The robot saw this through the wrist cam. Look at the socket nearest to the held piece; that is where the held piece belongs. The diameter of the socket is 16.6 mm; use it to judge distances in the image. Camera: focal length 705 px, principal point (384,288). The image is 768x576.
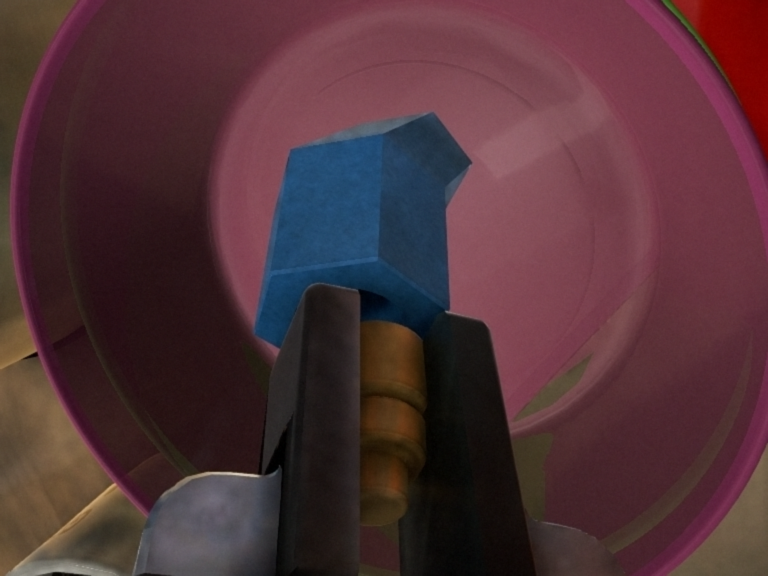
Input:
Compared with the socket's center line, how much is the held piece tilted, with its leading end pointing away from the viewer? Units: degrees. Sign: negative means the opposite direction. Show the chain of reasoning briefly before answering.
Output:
Leading end at (374,356)
20 mm back along its center line: (373,479)
If it were straight, that would be at (368,490)
The difference has a component of 9.2 px toward the viewer
At about 3.35 px/mm, that's 9.2 / 3.35 = 2.7 mm
Its rear end leans asin(2.7 / 20) = 8° that way, so its leading end points away from the viewer
=> 8

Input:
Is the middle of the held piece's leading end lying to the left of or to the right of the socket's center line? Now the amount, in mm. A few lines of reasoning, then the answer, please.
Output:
Leading end at (374,356), socket at (348,323)
Gap along the axis ≈ 5.5 mm
Pushed straight in, it lands at (375,324)
Its miss has a component of 26.4 px to the right
Scale that way ≈ 6.78 px/mm
Offset = 26.4 / 6.78 = 3.9 mm
=> Right, 3.9 mm

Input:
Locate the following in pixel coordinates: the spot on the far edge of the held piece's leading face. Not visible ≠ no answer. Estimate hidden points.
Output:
(371,390)

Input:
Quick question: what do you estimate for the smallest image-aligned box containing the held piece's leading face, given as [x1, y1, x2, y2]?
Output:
[320, 318, 427, 390]

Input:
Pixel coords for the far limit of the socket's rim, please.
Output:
(347,355)

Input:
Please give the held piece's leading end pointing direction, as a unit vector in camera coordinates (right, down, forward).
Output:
[-0.01, -0.68, 0.73]

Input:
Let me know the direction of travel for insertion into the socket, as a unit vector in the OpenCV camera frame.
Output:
[0.02, -0.78, 0.63]

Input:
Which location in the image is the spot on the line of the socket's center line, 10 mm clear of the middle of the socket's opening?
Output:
(344,382)
